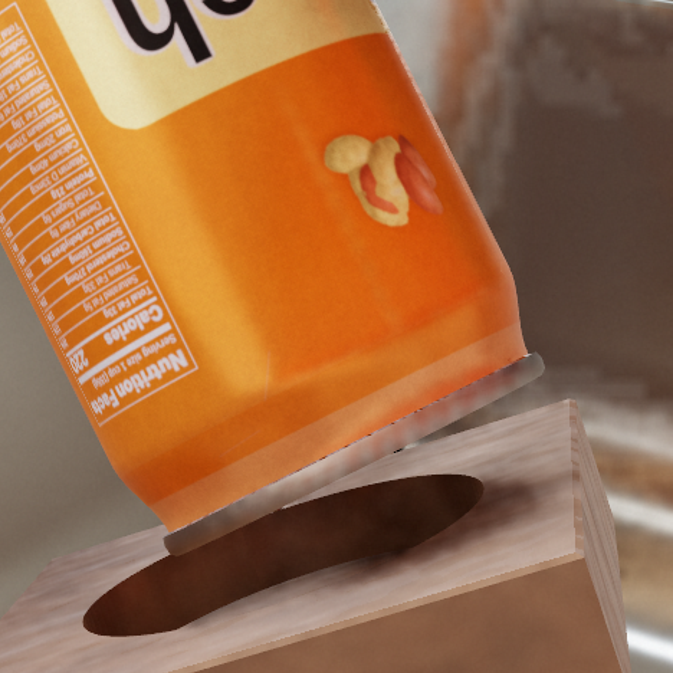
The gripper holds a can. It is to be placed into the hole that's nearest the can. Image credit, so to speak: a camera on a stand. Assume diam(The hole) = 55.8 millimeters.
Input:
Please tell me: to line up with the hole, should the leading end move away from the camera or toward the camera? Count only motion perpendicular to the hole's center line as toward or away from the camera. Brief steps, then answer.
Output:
Leading end at (358, 465), hole at (281, 551)
Gap along the axis ≈ 9.4 mm
Pushed straight in, it lands at (381, 533)
Its miss has a component of 15.9 px toward the camera
Scale that way ≈ 1.62 px/mm
Offset = 15.9 / 1.62 = 9.8 mm
=> away
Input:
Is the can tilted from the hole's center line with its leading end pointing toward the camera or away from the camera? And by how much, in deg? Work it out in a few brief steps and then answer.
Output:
If it were straight, the can would be seen about 80° from end-on
It's seen about 89° from end-on
Its tail end leans 89 - 80 = 9° away from the camera, so its leading end points toward the camera
=> 9 degrees toward
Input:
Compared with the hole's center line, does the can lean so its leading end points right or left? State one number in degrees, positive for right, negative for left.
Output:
+7
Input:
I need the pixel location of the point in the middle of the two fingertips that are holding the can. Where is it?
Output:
(155, 93)
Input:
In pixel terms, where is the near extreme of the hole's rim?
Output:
(292, 598)
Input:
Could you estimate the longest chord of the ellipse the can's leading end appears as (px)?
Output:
420
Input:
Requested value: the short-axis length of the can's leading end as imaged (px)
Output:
9
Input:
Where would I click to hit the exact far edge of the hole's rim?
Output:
(272, 512)
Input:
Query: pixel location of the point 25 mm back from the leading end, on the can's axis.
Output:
(270, 289)
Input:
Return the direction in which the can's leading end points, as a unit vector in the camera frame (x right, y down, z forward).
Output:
[0.45, 0.89, -0.02]
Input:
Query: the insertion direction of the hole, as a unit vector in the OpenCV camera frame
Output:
[0.33, 0.93, 0.16]
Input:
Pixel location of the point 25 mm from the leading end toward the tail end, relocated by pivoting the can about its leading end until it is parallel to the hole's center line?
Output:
(294, 279)
